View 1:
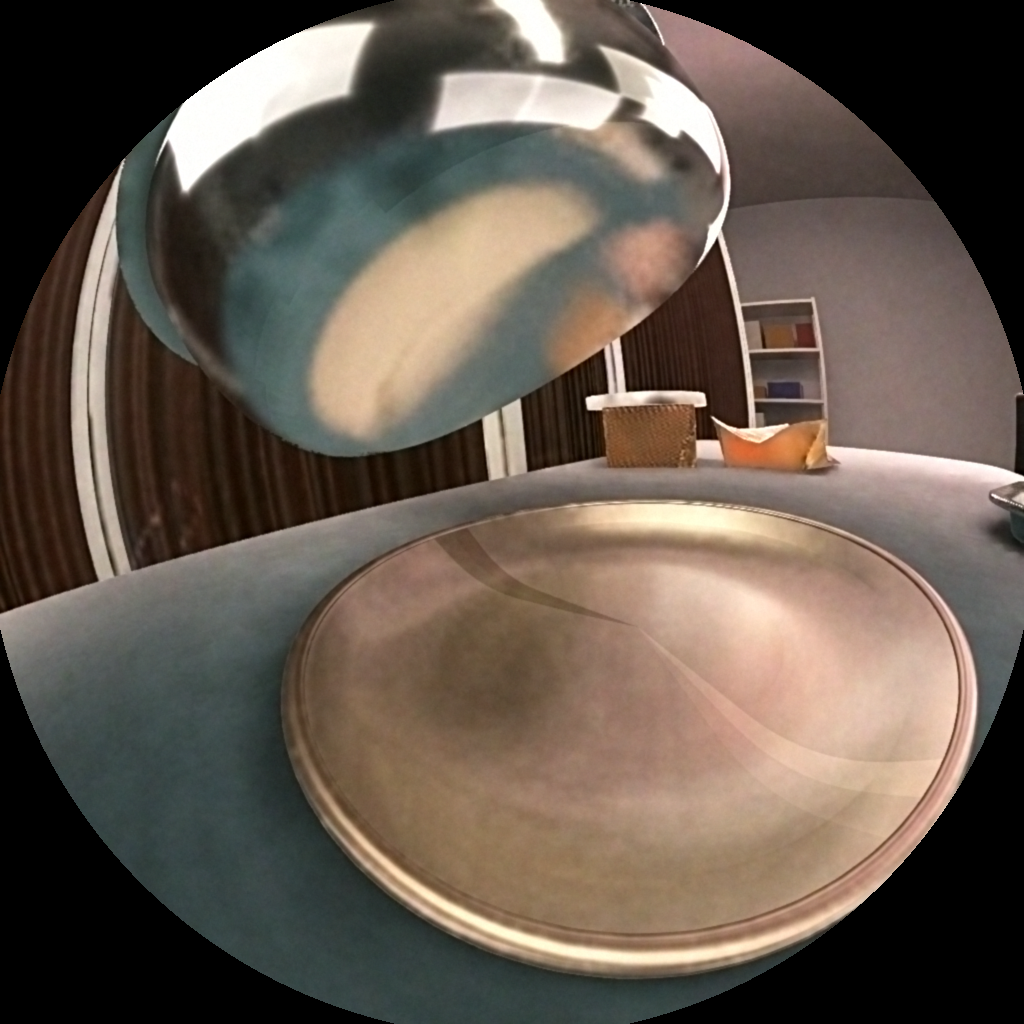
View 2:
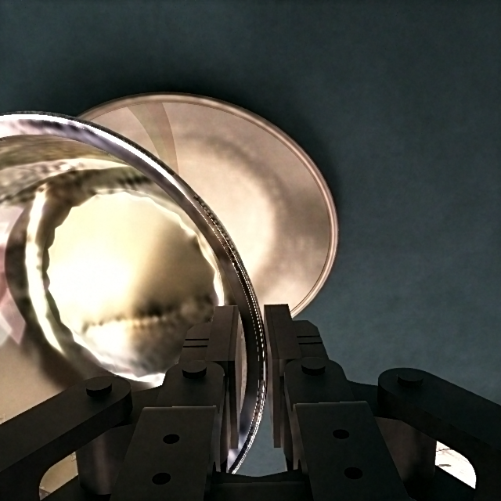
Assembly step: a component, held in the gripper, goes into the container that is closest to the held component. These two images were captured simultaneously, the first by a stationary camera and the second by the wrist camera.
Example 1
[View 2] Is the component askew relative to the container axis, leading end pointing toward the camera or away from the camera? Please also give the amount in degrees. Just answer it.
Away, 16 degrees
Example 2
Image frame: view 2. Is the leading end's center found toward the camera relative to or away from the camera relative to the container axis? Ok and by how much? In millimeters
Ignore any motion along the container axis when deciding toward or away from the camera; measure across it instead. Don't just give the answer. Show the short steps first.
View 2: leading end at [130, 288], container at [182, 242]
View 1: leading end at [540, 351], container at [640, 569]
Let g be the gap along the axis, d the offset away from view 2's camera, and s the offset to the right in view 2
s ≈ -15.0 mm
In view 2 it looks 20.2 mm out along the axis: 0.62 g + 0.78 d + 0.04 s = 20.2
In view 1 it looks 39.1 mm out along the axis: 0.92 g - 0.3 d + 0.26 s = 39.1
Solving: g = 44.0 mm, d = -8.3 mm
=> Toward, 8.3 mm
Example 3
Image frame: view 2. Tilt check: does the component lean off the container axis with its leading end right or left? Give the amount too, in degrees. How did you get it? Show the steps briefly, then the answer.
Leading end at [130, 288]
30 mm back along its center line: [82, 320]
If it were straight, that would be at [111, 351]
The difference has a component of 35.5 px left
At about 3.24 px/mm, that's 35.5 / 3.24 = 11.0 mm
Its rear end leans asin(11.0 / 30) = 22° that way, so its leading end points right
=> Right, 22 degrees
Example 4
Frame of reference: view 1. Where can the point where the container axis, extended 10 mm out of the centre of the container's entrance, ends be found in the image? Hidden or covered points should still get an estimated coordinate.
[641, 522]
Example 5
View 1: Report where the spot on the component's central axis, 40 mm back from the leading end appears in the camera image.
[442, 216]
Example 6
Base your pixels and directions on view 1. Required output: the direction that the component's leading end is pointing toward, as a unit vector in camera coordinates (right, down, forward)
[0.51, 0.85, 0.09]
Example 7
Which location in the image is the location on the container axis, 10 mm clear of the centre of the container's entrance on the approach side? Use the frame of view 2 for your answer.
[178, 256]
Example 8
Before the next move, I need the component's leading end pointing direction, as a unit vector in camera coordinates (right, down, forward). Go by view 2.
[0.31, -0.27, 0.91]
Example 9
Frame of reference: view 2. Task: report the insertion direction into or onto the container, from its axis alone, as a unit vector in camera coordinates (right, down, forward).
[0.04, -0.62, 0.78]
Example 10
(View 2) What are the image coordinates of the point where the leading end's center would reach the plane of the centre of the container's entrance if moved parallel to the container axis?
[151, 218]
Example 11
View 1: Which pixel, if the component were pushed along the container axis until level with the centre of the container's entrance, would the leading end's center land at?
[557, 573]
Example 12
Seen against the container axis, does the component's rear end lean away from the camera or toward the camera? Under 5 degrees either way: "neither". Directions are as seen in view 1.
neither
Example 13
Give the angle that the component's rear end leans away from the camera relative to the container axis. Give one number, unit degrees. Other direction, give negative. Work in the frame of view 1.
+1
